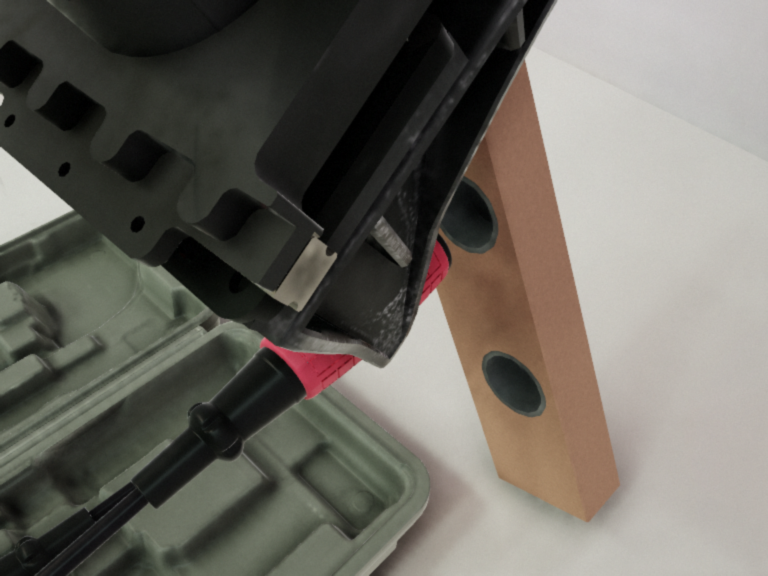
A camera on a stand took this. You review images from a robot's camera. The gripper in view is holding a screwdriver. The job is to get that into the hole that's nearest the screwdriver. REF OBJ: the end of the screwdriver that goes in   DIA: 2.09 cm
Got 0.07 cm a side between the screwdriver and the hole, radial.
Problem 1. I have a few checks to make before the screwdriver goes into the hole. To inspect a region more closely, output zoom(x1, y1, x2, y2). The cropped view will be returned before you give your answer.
zoom(180, 80, 560, 460)
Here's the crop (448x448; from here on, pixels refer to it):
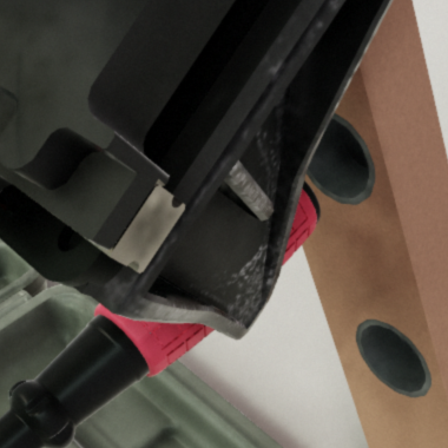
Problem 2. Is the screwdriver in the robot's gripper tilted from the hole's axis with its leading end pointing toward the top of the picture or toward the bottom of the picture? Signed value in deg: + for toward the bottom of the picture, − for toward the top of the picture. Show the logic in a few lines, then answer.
Leading end at [296, 192]
50 mm back along its center line: [142, 326]
If it were straight, that would be at [131, 304]
The difference has a component of 24.7 px toward the bottom of the picture
At about 4.74 px/mm, that's 24.7 / 4.74 = 5.2 mm
Its back end leans asin(5.2 / 50) = 6° that way, so its leading end points toward the top of the picture
=> -6
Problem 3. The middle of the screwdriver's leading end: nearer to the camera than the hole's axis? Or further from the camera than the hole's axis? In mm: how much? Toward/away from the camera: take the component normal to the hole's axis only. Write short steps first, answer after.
Leading end at [296, 192], hole at [332, 157]
Gap along the axis ≈ 12.3 mm
Pushed straight in, it lands at [331, 168]
Its miss has a component of 7.8 px further from the camera
Scale that way ≈ 2.51 px/mm
Offset = 7.8 / 2.51 = 3.1 mm
=> 3.1 mm further
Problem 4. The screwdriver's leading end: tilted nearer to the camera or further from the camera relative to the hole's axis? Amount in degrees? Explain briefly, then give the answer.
If it were straight, the screwdriver would be seen about 56° from end-on
It's seen about 60° from end-on
Its back end leans 60 - 56 = 4° further from the camera, so its leading end points nearer to the camera
=> 4° nearer
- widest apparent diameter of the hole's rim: 91 px
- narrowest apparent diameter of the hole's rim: 56 px
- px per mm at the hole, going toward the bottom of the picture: 4.1
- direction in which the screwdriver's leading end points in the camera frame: [0.69, -0.60, 0.41]
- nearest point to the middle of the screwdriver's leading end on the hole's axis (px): [298, 181]
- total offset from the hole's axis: 3.7 mm
